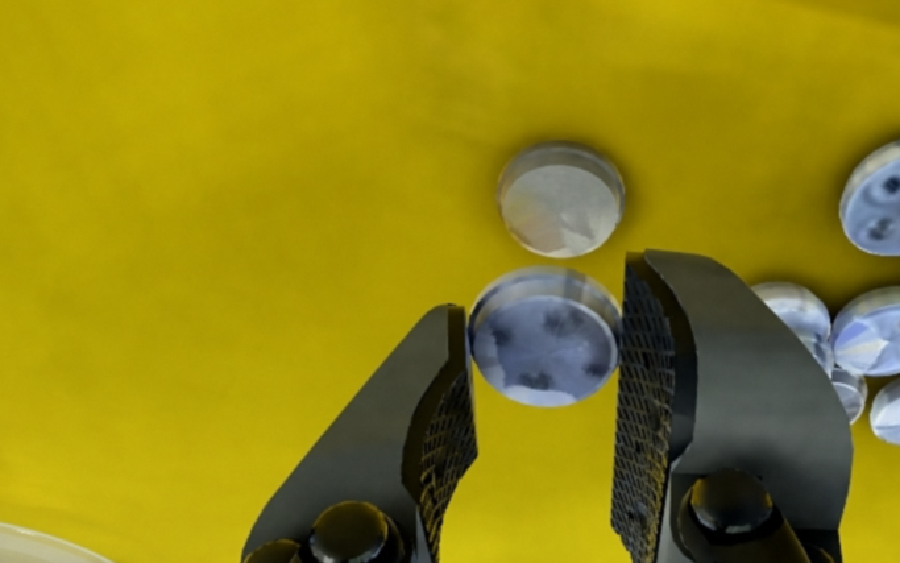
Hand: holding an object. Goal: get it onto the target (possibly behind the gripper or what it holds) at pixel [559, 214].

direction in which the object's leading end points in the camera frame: [0.03, -0.67, 0.74]
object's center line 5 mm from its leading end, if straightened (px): (546, 352)
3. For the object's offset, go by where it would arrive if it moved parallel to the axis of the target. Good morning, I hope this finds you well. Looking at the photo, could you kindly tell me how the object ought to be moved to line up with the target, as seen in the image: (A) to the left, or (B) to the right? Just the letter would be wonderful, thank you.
B
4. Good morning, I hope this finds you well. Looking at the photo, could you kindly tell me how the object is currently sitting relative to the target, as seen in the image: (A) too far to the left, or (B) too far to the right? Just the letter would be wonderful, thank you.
A
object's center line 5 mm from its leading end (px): (545, 348)
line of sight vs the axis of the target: 38 deg
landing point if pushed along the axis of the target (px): (552, 194)
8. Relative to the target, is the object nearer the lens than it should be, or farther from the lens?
Nearer
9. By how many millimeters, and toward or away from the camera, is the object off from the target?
4.6 mm toward the camera.
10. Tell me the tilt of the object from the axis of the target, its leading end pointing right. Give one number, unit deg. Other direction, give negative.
1
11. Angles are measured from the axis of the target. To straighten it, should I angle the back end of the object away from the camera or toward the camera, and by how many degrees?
Away from the camera, 9 degrees
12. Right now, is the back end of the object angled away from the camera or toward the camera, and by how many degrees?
Toward the camera, 9 degrees
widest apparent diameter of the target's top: 117 px
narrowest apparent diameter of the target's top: 94 px
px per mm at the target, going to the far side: 4.0
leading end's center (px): (547, 329)
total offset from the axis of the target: 4.9 mm
